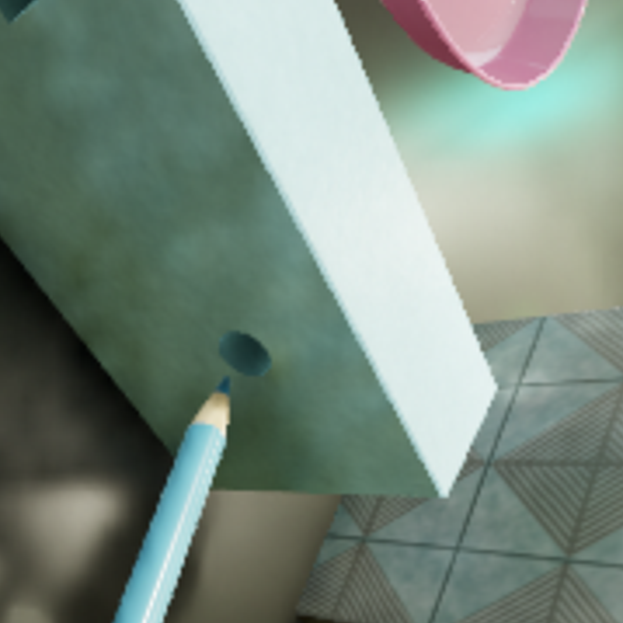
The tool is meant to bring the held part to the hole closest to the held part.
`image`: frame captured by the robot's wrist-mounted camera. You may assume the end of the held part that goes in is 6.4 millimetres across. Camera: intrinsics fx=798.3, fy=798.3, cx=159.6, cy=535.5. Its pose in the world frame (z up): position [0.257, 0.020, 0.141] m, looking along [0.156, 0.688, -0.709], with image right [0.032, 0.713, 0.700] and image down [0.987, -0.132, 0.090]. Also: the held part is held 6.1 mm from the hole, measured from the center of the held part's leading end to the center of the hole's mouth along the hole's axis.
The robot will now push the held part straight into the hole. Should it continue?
No. Swing the held part's tail end 9.8° left and 8.0° away from the camera, pivoting on its leading end. Then push it straight in.
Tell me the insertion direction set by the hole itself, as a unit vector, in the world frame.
[-0.69, 0.72, 0.00]
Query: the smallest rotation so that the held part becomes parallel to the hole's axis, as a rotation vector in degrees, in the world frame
[9, 9, -3]
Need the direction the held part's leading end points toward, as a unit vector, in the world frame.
[-0.71, 0.67, -0.21]
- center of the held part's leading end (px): (227, 377)
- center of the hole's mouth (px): (244, 354)
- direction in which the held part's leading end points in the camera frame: [0.30, -0.81, 0.50]
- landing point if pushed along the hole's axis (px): (242, 354)
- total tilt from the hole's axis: 12.6°
